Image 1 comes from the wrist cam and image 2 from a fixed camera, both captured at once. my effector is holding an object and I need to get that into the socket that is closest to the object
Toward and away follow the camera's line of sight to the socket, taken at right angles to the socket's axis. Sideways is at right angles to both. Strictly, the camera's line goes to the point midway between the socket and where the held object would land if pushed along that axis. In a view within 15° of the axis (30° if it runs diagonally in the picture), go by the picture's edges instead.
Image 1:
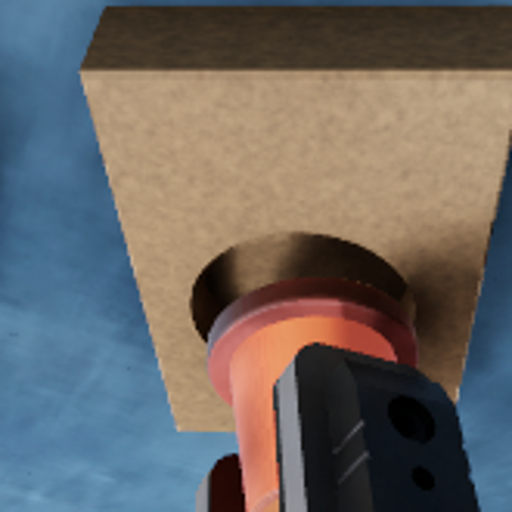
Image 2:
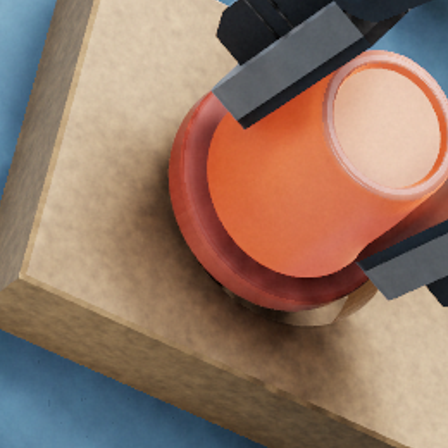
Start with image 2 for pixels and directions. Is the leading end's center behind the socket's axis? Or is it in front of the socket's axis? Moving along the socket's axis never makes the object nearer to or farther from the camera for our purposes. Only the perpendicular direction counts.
in front

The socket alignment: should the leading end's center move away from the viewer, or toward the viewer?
away

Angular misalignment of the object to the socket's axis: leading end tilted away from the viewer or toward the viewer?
away

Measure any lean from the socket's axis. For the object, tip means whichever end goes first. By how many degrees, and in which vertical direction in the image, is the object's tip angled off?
2° up
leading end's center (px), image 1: (311, 347)
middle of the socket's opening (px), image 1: (301, 316)
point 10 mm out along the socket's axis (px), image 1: (298, 365)
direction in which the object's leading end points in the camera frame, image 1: [-0.04, -0.80, 0.60]
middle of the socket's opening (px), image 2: (285, 202)
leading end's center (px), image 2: (276, 193)
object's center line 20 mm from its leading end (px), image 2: (349, 149)
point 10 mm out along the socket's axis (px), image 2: (323, 176)
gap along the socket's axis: 3.6 mm
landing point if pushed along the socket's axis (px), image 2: (263, 203)
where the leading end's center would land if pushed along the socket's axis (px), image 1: (312, 330)

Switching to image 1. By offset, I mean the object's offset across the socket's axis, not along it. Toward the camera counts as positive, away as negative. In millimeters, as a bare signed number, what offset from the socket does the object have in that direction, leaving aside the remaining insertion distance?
-3.2
